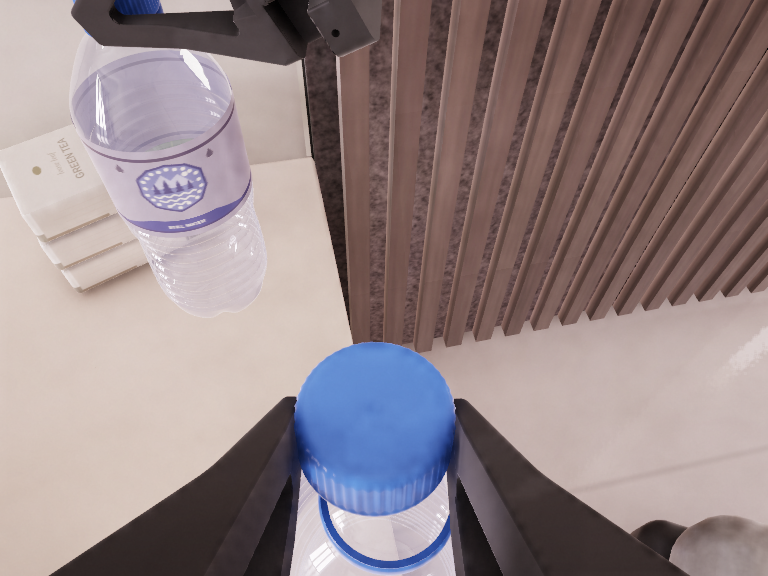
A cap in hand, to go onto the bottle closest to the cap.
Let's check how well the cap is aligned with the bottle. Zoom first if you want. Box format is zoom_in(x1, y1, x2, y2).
zoom_in(180, 226, 530, 576)
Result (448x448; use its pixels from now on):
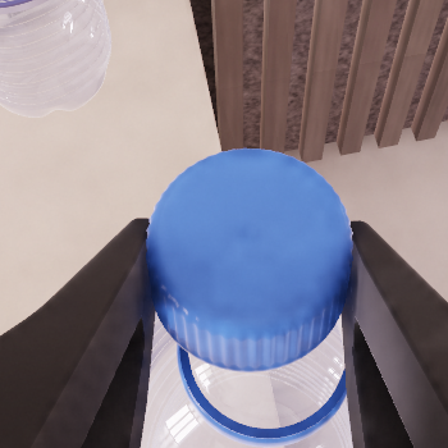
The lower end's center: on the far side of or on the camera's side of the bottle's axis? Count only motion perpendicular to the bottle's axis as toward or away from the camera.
far side
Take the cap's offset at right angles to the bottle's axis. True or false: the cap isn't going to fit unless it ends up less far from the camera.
True
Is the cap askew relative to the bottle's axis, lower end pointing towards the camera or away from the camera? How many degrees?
4° towards
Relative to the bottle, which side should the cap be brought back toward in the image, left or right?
Right
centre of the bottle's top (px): (269, 324)
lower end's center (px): (249, 271)
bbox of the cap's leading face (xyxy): [149, 185, 347, 372]
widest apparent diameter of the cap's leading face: 198 px
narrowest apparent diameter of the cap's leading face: 187 px
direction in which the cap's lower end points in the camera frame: [-0.02, 0.61, 0.79]
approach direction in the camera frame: [-0.02, 0.56, 0.83]
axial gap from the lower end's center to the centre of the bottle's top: 6.1 mm
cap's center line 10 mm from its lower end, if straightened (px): (250, 246)
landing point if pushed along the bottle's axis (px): (248, 285)
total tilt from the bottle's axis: 4°
